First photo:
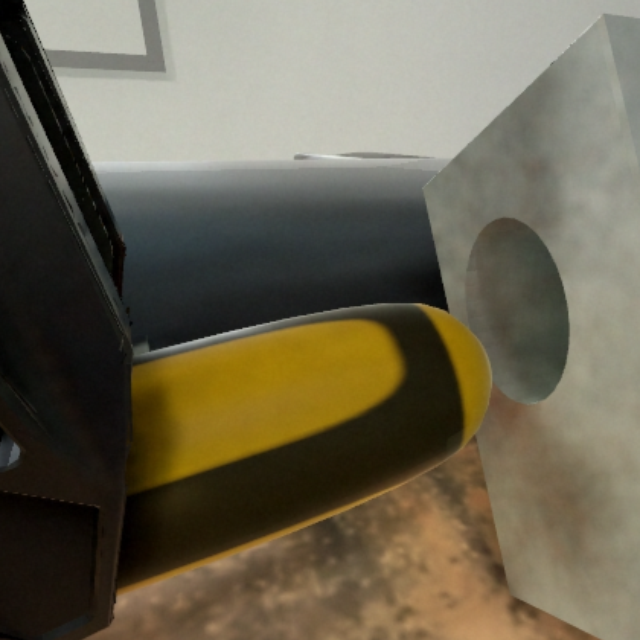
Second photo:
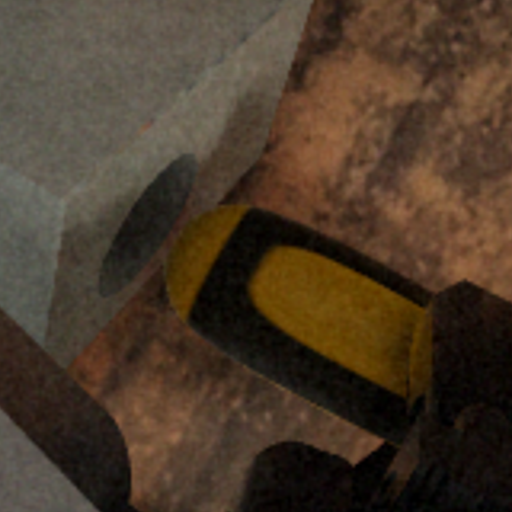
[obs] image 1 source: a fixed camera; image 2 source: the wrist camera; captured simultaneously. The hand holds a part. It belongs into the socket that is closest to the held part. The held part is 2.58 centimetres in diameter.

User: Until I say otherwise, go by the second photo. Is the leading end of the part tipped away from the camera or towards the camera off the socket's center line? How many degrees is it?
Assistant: 4 deg towards
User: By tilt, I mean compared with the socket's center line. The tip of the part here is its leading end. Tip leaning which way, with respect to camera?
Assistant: Toward the camera.
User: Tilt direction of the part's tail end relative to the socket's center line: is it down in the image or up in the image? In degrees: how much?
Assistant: 2 deg up
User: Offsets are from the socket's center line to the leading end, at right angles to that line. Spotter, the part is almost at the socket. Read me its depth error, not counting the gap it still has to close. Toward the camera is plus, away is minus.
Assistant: -9.8 mm
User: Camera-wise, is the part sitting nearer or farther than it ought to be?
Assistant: farther
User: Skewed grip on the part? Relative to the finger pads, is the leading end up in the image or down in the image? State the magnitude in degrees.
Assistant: 0 deg
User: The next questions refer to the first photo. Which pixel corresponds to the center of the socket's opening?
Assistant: (510, 312)
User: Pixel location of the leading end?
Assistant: (480, 362)
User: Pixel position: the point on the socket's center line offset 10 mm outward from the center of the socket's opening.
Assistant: (447, 323)
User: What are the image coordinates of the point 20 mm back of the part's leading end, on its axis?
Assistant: (352, 402)
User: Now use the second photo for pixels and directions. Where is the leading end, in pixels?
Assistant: (174, 239)
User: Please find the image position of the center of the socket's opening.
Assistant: (149, 224)
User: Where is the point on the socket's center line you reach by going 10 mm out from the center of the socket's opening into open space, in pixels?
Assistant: (202, 256)
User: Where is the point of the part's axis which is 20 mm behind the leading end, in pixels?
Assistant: (278, 295)
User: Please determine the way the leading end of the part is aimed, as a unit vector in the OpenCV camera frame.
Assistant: [-0.88, -0.47, 0.03]
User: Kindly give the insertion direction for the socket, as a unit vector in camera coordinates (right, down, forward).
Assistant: [-0.87, -0.48, 0.12]
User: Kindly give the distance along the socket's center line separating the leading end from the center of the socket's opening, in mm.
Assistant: 2.3
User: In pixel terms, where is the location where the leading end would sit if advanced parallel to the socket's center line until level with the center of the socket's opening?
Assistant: (163, 232)
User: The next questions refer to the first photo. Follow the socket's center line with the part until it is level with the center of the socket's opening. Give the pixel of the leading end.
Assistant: (493, 359)
